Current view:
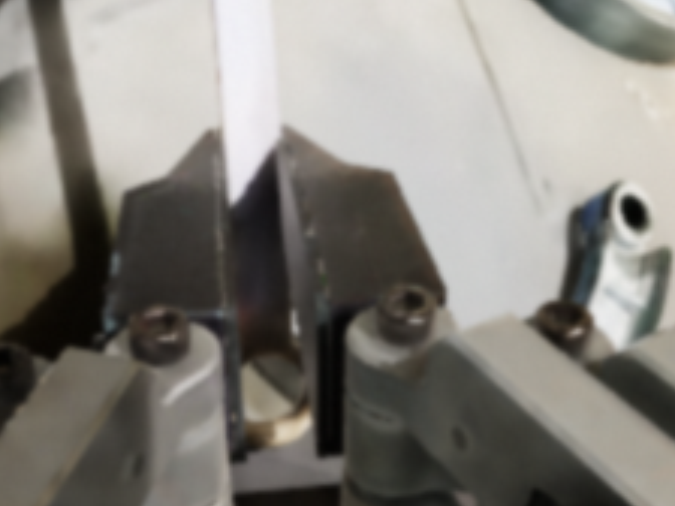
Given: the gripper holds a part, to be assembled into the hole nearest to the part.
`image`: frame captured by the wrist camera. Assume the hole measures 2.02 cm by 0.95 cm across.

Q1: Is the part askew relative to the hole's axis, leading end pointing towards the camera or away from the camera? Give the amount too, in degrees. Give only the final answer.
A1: away, 1 deg
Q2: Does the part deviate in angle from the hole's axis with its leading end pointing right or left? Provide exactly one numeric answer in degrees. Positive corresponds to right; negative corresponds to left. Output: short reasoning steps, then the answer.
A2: Leading end at (267, 442)
50 mm back along its center line: (247, 108)
If it were straight, that would be at (241, 109)
The difference has a component of 6.1 px right
At about 6.89 px/mm, that's 6.1 / 6.89 = 0.9 mm
Its back end leans asin(0.9 / 50) = 1° that way, so its leading end points left
Final answer: -1
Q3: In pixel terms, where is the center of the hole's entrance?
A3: (266, 440)
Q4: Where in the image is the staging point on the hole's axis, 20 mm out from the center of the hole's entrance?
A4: (257, 313)
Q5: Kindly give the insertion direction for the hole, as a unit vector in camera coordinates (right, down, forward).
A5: [0.08, 0.99, -0.08]
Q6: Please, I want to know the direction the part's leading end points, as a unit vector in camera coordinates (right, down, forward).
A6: [0.06, 1.00, -0.07]
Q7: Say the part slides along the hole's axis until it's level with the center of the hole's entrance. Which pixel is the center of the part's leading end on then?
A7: (267, 444)
